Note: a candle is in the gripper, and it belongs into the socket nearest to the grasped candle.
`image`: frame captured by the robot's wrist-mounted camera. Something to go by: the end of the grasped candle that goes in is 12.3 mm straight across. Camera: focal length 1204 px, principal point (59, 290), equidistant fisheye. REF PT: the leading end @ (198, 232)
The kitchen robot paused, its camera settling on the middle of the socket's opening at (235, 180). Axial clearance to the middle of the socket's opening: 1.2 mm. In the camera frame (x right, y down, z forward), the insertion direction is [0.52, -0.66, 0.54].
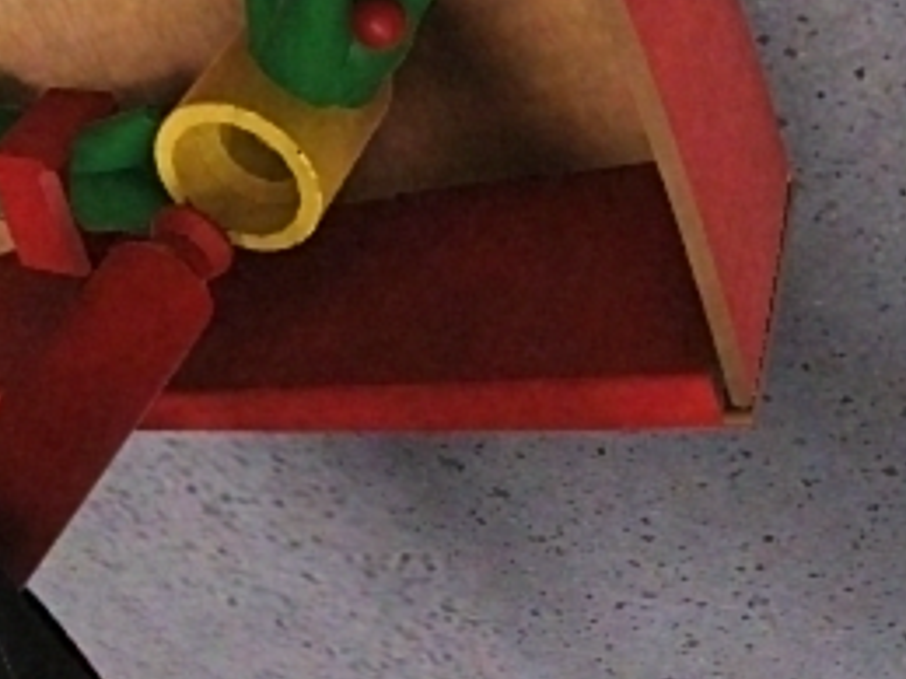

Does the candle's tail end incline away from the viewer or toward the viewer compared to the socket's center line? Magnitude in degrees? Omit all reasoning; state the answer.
Away, 8°

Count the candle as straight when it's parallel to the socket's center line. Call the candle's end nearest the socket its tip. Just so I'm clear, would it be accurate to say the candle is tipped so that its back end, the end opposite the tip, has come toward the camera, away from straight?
No

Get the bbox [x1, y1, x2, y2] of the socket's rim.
[172, 121, 300, 235]

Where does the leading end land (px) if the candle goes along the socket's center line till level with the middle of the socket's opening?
(202, 227)

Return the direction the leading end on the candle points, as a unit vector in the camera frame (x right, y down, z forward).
[0.55, -0.71, 0.43]

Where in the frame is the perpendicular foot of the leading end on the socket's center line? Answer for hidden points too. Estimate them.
(231, 185)

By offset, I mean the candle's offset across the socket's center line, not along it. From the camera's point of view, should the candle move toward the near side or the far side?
Toward the near side.
